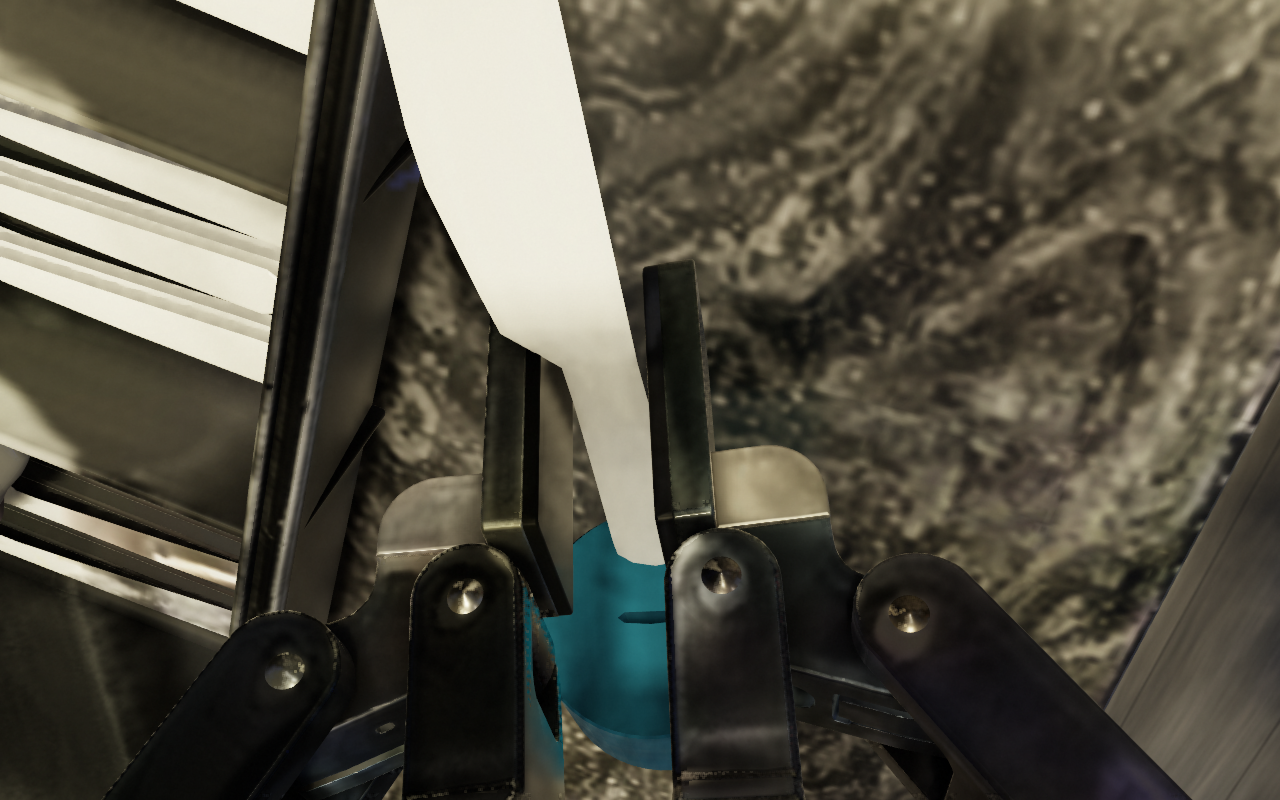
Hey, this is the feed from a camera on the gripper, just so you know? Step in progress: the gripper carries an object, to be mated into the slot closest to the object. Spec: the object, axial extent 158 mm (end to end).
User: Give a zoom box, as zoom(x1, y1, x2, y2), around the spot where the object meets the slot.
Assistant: zoom(540, 410, 790, 660)
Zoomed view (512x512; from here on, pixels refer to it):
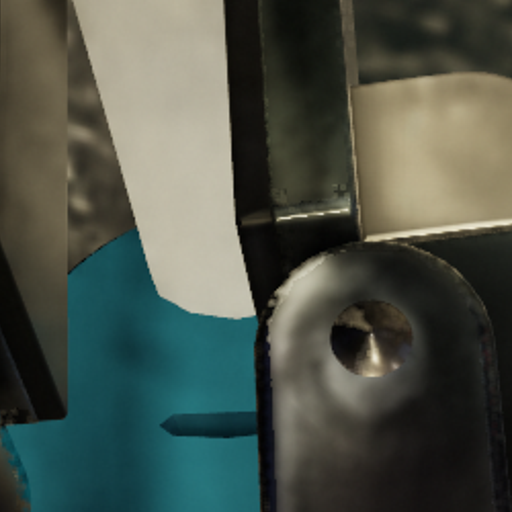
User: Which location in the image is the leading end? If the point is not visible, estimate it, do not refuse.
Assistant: [238, 310]
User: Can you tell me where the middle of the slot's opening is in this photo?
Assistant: [229, 425]
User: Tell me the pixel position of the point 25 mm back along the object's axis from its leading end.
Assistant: [203, 215]
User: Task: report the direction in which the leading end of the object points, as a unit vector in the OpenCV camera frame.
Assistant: [0.12, 0.42, 0.90]
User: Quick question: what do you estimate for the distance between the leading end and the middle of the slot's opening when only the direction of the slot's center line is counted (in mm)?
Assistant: 28 mm
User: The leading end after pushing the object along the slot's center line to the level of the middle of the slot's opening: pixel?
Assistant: [273, 418]
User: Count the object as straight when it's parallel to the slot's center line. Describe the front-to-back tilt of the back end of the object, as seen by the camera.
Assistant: Leaning toward the camera
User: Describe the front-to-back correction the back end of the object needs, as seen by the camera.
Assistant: Leaning away from the camera
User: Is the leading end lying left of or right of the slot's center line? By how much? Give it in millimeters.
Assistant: right, 4 mm
